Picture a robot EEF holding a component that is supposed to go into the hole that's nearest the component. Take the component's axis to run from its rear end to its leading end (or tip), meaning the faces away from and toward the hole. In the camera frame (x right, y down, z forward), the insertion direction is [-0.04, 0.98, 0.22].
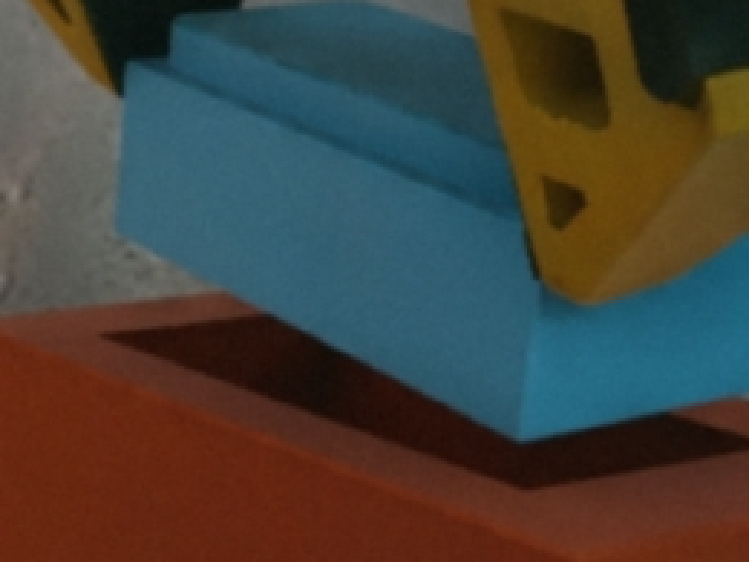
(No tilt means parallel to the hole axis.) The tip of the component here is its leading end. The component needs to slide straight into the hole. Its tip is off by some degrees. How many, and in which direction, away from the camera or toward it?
7 degrees, away from the camera.
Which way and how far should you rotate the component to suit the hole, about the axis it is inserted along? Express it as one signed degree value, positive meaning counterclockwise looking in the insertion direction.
+2°
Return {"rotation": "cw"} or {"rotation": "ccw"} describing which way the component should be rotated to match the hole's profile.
{"rotation": "ccw"}
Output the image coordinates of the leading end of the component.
(419, 305)
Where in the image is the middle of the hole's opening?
(411, 386)
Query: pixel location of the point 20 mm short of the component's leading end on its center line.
(440, 113)
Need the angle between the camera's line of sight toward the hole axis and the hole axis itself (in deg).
76°
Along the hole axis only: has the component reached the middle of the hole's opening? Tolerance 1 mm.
No
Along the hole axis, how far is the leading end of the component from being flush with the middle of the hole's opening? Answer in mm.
8.2 mm
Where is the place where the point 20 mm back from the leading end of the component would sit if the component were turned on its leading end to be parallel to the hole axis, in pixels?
(433, 107)
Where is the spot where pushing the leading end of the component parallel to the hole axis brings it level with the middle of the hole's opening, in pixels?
(413, 385)
